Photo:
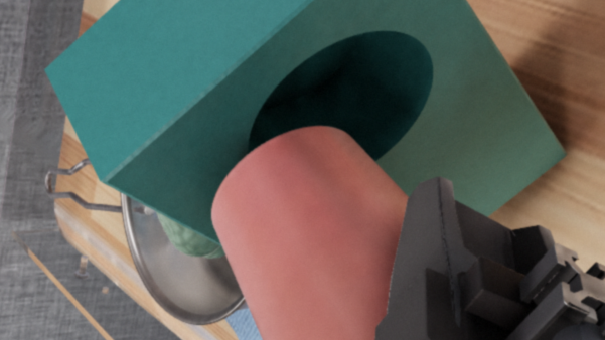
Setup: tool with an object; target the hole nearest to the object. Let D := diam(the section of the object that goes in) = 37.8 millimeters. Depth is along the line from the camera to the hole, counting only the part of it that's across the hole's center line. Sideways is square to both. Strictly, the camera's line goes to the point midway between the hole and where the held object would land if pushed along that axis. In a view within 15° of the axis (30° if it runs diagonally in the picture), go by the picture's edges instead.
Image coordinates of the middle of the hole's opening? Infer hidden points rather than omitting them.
(342, 116)
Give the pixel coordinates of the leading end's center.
(285, 186)
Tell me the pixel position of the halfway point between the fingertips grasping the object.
(386, 297)
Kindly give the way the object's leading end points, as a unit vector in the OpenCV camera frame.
[-0.46, -0.71, 0.53]
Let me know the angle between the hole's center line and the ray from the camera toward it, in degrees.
55
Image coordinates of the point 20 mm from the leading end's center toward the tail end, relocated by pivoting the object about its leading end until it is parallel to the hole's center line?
(333, 261)
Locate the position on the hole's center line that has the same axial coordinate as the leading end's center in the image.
(365, 147)
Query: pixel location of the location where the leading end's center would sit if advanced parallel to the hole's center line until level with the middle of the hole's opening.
(264, 153)
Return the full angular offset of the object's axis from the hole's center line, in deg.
1
